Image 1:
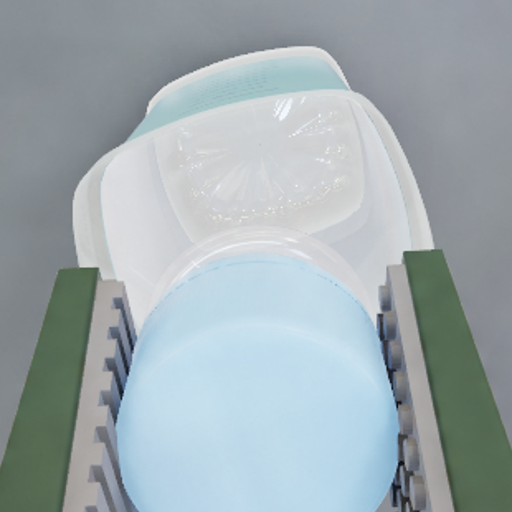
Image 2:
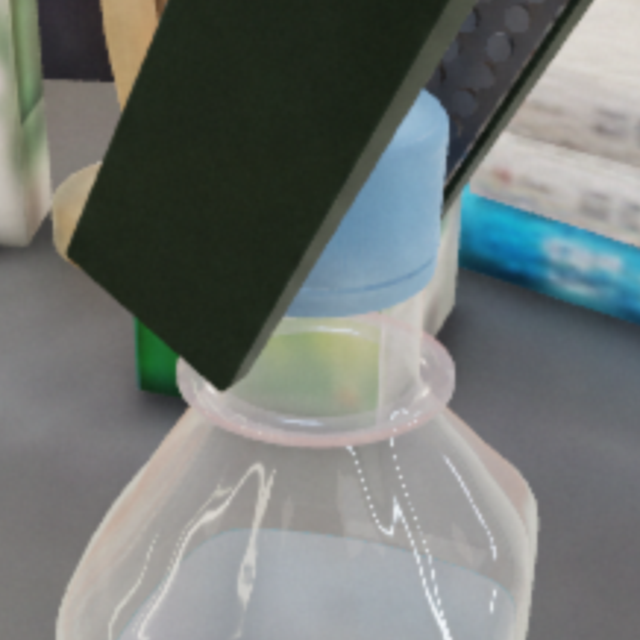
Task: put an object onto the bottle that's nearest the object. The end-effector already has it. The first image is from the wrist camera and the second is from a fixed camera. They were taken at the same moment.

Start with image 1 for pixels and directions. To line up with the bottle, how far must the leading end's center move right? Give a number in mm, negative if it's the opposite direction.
0.1

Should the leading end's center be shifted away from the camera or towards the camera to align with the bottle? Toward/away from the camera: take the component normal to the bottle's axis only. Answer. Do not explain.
Away

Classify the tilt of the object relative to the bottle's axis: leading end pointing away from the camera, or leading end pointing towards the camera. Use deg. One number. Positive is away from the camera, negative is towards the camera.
-3

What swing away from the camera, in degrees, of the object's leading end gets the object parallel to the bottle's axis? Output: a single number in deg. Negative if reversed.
3
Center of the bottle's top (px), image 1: (259,338)
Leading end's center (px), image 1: (258,367)
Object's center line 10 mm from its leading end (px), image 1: (258,409)
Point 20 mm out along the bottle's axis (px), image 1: (259,407)
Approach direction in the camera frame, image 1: [-0.03, -0.25, 0.97]
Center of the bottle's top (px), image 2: (316,364)
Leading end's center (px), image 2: (302,255)
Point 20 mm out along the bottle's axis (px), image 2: (320,210)
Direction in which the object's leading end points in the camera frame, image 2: [-0.09, 0.84, 0.54]
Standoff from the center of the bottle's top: 13.9 mm
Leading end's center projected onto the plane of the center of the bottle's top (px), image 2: (300,359)
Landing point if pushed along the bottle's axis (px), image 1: (258,323)

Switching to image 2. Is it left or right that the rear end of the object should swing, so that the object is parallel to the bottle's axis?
Left

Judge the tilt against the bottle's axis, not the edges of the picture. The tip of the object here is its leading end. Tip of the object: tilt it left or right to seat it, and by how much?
Right by 2°
